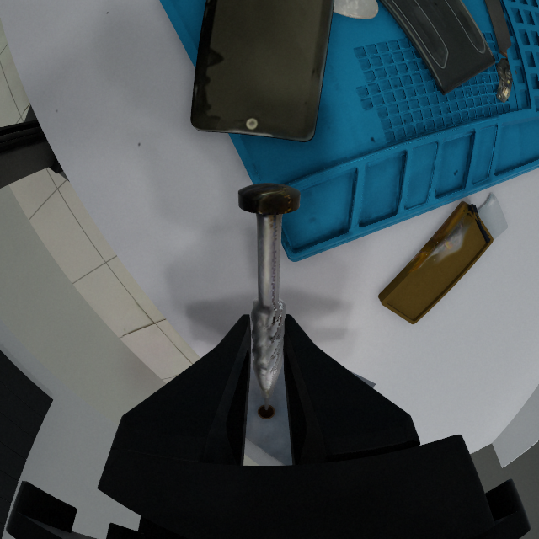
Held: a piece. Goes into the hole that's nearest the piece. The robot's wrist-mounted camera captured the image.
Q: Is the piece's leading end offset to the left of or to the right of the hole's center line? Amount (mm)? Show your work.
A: Leading end at [266, 408], hole at [266, 411]
Gap along the axis ≈ 0.7 mm
Pushed straight in, it lands at [266, 409]
Its miss has a component of 0.2 px right
Scale that way ≈ 1.66 px/mm
Offset = 0.2 / 1.66 = 0.1 mm
=> right, 0.1 mm
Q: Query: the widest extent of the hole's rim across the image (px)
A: 14 px
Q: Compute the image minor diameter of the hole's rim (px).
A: 12 px
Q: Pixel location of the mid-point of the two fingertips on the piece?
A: [266, 325]
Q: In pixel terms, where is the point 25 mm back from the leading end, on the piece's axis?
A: [266, 387]
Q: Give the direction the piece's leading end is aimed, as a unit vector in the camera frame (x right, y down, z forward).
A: [-0.01, 0.85, 0.53]
